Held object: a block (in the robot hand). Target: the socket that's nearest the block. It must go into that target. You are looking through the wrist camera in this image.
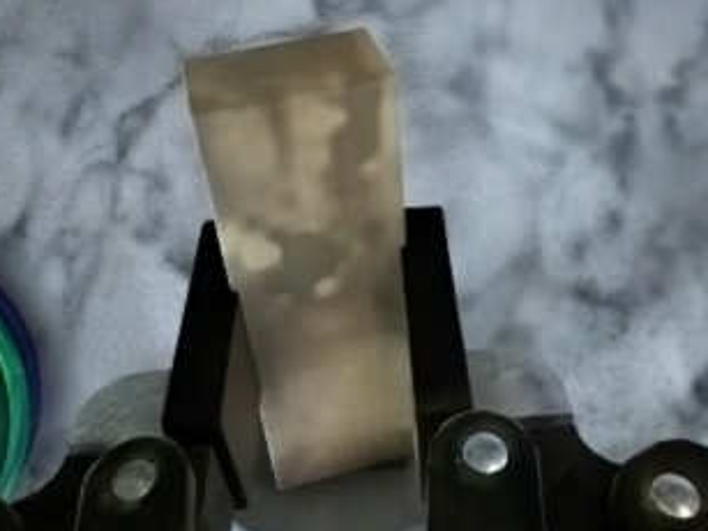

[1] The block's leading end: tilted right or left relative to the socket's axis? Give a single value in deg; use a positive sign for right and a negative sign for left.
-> -1
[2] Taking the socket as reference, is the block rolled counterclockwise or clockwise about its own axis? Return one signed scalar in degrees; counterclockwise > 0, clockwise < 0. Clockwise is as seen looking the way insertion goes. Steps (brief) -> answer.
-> Across its leading end, its midline runs from (272, 457) to (407, 420)
Matched to the socket, that would run from (272, 437) to (410, 439)
So it's rolled about 19° counterclockwise
=> 19
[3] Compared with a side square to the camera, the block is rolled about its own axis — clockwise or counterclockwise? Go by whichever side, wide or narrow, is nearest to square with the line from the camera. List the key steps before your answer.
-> Across its leading end, its midline runs from (272, 457) to (407, 420)
Square to the camera, that would run from (271, 451) to (409, 426)
So it's rolled about 6° counterclockwise
=> counterclockwise
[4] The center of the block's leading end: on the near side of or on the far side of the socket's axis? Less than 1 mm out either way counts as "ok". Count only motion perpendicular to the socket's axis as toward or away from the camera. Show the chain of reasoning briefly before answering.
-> Leading end at (340, 438), socket at (336, 433)
Gap along the axis ≈ 1.8 mm
Pushed straight in, it lands at (342, 445)
Its miss has a component of 12.3 px to the near side
Scale that way ≈ 4.23 px/mm
Offset = 12.3 / 4.23 = 2.9 mm
=> near side
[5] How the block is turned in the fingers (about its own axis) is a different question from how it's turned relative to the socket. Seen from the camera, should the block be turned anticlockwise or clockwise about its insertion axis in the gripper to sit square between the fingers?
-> Clockwise
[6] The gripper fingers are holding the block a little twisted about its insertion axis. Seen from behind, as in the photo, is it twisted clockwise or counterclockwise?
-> Counterclockwise
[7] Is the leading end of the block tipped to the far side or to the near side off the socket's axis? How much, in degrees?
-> far side, 5 deg
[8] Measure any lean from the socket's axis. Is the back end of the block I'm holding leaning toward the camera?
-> Yes.
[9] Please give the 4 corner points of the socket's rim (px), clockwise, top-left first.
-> (273, 402), (410, 399), (407, 469), (257, 470)
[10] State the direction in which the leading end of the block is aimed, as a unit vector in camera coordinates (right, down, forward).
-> [0.07, 0.81, 0.59]
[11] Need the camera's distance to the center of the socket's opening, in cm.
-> 15.6 cm
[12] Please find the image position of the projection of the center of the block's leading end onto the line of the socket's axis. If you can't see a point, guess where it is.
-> (335, 427)
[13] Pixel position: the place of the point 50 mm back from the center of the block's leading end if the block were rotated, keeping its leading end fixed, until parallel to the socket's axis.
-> (301, 205)
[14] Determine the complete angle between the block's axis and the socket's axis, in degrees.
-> 5 deg
